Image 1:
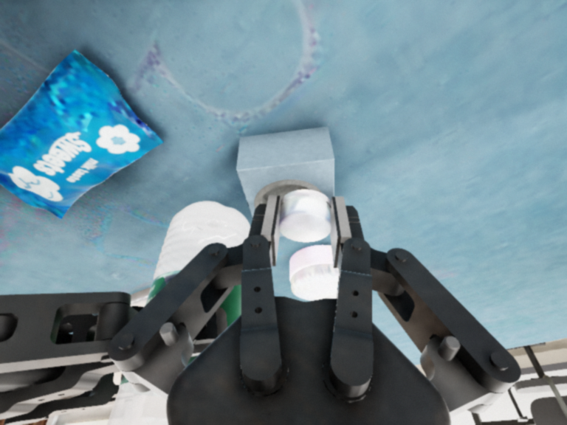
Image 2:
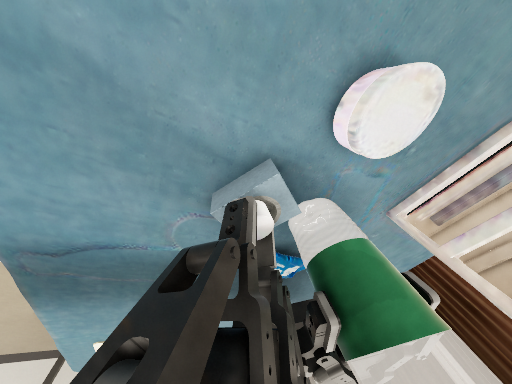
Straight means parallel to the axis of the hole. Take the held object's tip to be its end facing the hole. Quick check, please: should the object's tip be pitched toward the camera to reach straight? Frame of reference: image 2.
No
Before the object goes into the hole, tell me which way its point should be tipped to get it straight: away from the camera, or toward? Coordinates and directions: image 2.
Away
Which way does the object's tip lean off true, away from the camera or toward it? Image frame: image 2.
Toward
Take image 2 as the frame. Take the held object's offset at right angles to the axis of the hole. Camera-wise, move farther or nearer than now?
Farther
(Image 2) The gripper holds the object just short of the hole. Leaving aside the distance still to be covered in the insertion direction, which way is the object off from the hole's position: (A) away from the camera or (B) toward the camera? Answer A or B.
B
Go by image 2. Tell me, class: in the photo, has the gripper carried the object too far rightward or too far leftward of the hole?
It has carried it too far leftward.
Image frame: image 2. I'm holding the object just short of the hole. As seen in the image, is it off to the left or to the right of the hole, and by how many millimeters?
To the left, 6.2 mm
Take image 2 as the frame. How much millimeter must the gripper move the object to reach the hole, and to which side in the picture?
6.2 mm to the right
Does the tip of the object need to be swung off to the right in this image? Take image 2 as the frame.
Yes.
